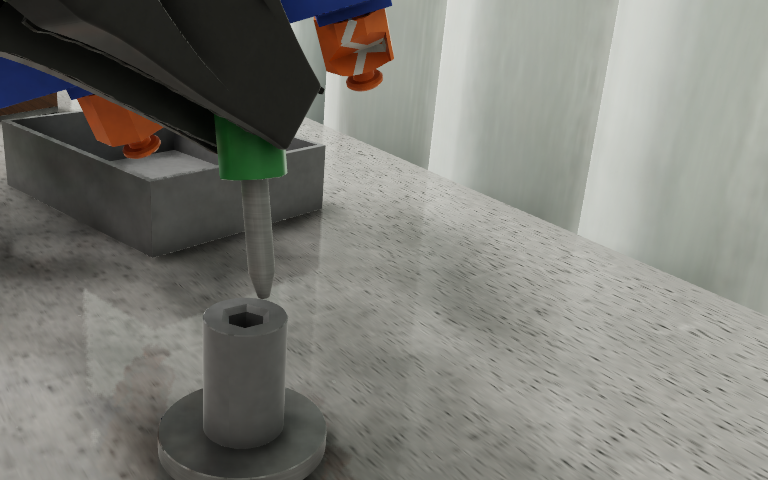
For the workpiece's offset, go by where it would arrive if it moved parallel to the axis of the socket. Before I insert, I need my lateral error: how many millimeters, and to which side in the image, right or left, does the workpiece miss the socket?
5 mm, right

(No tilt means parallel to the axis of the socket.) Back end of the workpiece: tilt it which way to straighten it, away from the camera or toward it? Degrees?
Toward the camera, 11.4°

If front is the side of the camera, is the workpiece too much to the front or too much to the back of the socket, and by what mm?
Too much to the back, 2 mm.

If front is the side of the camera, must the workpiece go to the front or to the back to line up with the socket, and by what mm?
To the front, 2 mm.

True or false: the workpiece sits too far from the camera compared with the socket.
True

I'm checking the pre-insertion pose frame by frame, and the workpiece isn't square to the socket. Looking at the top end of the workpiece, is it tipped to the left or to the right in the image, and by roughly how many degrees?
To the left, about 5.9°

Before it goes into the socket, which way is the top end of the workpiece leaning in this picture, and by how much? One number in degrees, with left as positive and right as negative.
5.9°
